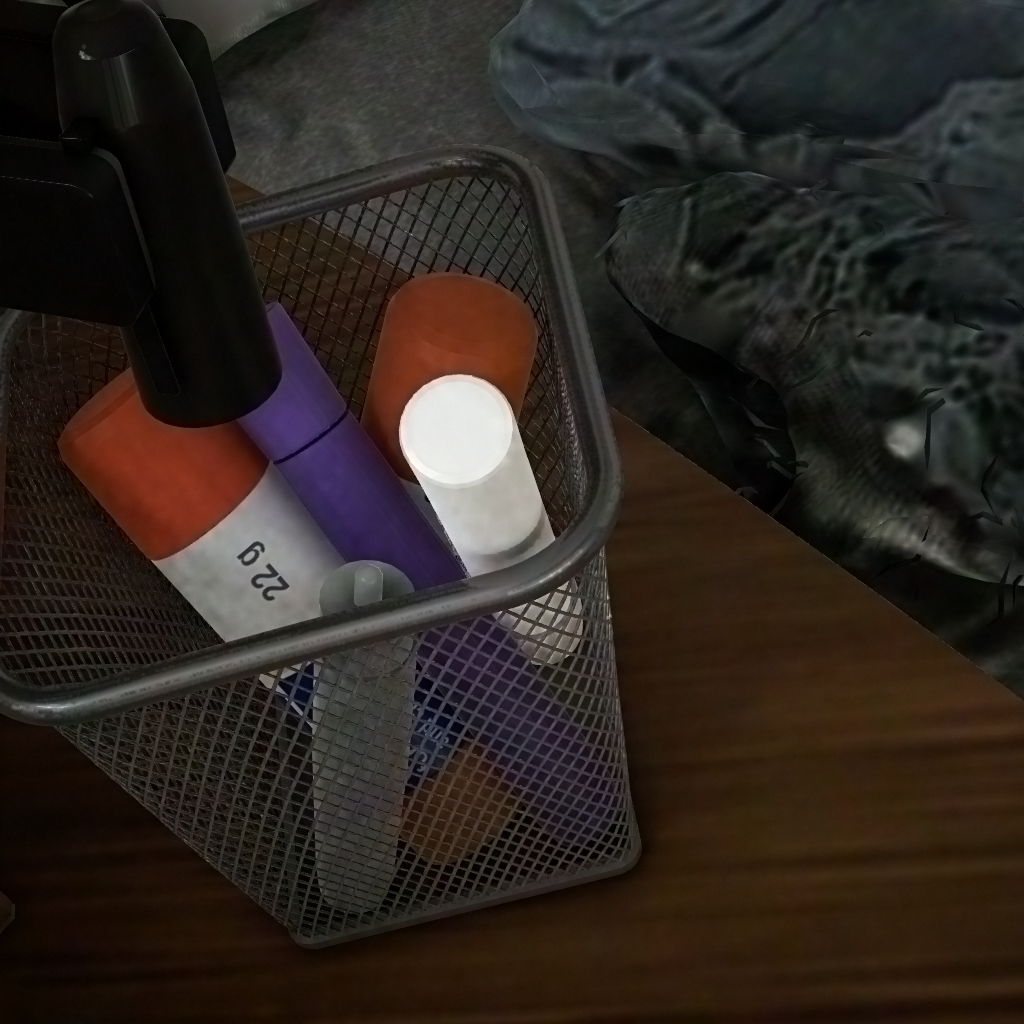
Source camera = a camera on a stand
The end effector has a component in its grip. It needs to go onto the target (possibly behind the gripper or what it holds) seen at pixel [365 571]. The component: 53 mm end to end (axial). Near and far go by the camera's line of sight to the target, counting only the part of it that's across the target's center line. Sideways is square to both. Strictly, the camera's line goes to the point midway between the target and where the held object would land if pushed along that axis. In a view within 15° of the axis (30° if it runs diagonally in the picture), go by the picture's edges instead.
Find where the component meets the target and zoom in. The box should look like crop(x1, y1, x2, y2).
crop(50, 160, 550, 660)
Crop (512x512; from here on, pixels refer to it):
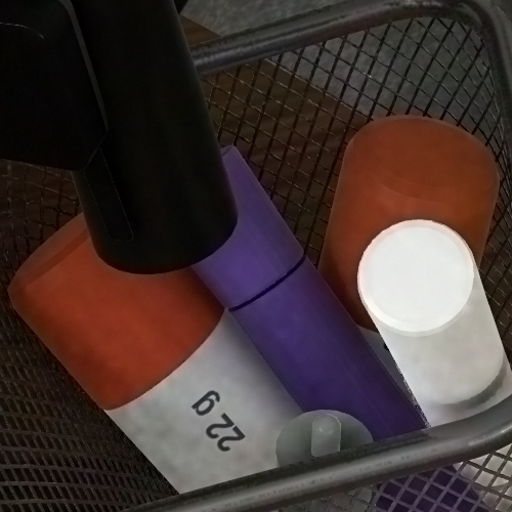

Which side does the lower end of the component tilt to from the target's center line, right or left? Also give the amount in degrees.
9° left

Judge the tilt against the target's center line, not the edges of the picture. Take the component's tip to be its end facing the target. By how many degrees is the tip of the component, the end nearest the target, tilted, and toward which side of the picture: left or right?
9° to the left

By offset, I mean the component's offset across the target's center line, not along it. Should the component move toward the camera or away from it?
toward

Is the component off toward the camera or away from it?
away

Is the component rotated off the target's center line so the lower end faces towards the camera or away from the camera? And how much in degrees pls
2° towards

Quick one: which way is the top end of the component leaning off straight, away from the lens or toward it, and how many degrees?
Away from the lens, 2°

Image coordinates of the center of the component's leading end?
(166, 227)

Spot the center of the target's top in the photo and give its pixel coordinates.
(322, 420)

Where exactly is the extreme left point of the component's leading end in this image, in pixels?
(95, 252)

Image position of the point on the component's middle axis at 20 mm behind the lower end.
(125, 96)

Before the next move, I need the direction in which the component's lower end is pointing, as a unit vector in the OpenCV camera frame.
[0.13, 0.72, 0.68]

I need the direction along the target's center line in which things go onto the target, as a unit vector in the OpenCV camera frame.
[0.25, 0.64, 0.73]

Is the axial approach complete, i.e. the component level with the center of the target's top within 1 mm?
No

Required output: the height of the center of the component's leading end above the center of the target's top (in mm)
40.1

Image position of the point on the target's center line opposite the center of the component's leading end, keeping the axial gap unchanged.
(224, 223)

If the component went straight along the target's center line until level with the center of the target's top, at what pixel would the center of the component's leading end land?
(270, 422)

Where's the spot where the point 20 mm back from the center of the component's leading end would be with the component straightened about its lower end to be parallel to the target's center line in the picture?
(103, 110)
